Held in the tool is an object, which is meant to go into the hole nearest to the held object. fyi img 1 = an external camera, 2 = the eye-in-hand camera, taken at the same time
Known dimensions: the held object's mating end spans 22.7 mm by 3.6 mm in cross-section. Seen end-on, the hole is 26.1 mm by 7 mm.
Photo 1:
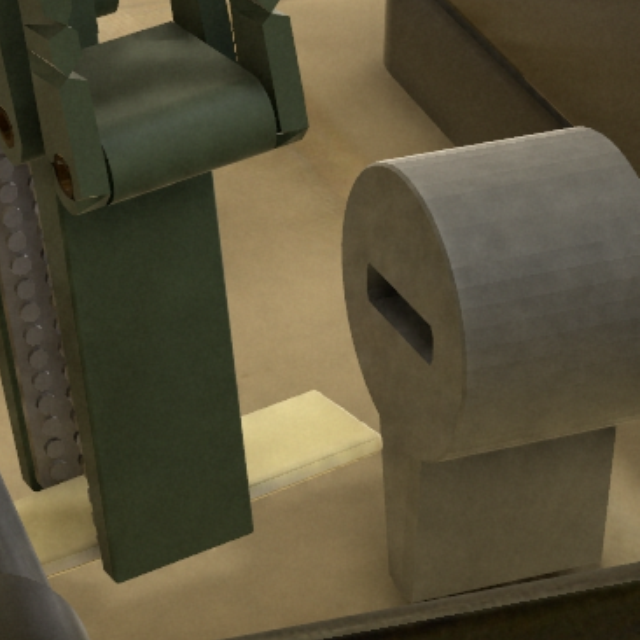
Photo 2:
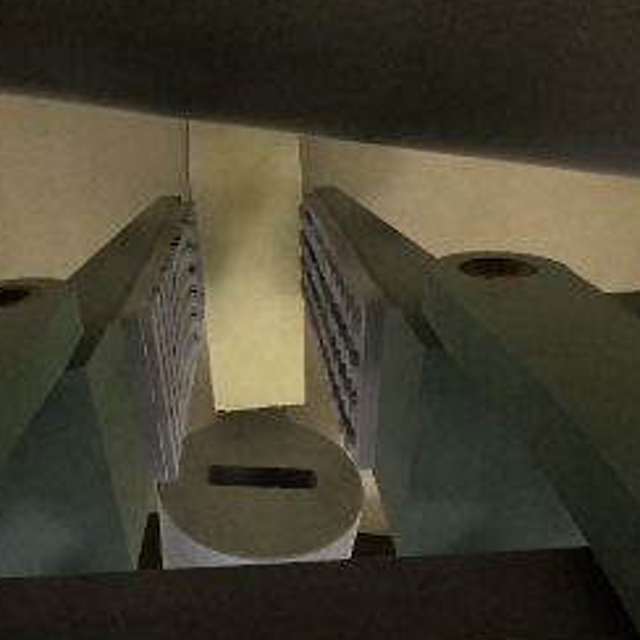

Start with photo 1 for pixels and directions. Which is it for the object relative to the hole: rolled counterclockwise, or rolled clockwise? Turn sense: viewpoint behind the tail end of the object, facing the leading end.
counterclockwise

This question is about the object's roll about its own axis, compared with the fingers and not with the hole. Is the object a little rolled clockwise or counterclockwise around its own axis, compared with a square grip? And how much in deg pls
5 deg counterclockwise

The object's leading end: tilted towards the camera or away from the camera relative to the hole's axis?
away

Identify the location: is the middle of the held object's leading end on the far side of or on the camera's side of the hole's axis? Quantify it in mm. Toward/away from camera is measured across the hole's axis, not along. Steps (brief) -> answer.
Photo 1: leading end at (351, 418), hole at (398, 313)
Photo 2: leading end at (259, 406), hole at (261, 477)
Let g be the gap along the axis, d the offset away from photo 1's camera, and s the offset downward in photo 1
s ≈ 14.9 mm
In photo 1 it looks 10.6 mm out along the axis: 0.93 g + 0.36 d - 0.01 s = 10.6
In photo 2 it looks -1.9 mm across the axis (right is positive): 0.83 d - 0.56 s = -1.9
Solving: g = 8.6 mm, d = 7.8 mm
=> 7.8 mm to the far side

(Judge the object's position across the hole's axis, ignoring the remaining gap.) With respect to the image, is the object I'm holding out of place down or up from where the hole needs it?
down
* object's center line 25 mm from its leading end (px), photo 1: (212, 470)
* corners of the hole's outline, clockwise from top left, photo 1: (366, 259), (433, 328), (432, 368), (366, 298)
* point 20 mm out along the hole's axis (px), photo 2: (267, 408)
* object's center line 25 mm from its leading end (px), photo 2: (253, 310)
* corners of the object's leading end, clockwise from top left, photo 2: (214, 407), (302, 397), (305, 404), (215, 414)
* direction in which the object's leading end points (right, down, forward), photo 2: [0.06, 0.85, 0.52]
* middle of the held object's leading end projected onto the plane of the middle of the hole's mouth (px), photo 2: (257, 432)
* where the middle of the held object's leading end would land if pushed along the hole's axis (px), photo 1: (400, 408)
